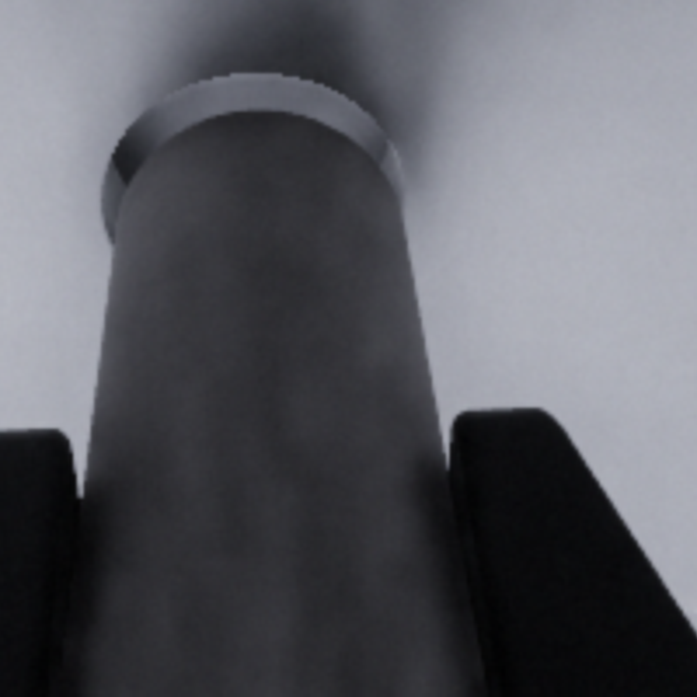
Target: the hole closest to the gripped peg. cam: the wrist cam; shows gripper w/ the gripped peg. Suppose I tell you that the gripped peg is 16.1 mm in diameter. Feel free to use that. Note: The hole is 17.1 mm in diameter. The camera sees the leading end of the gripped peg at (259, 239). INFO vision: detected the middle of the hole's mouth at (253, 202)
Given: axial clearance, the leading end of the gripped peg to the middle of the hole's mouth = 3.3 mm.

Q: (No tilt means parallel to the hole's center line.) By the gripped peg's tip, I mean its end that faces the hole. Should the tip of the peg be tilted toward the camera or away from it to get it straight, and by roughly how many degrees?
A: Toward the camera, 10°
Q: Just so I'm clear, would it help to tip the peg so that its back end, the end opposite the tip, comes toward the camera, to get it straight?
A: No
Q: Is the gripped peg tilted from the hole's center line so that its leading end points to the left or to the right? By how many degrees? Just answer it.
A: right, 1°
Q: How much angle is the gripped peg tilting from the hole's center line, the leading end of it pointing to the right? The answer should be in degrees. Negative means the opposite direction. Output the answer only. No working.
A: 1
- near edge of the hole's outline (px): (245, 74)
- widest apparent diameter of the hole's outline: 299 px
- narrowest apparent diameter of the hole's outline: 244 px
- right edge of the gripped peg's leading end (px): (404, 231)
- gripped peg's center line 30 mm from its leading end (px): (268, 584)
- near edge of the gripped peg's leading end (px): (251, 106)
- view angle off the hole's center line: 36°
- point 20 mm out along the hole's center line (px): (269, 453)
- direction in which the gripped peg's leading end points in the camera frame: [0.03, -0.28, 0.96]
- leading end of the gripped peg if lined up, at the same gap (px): (255, 237)
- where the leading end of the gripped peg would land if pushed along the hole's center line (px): (257, 203)
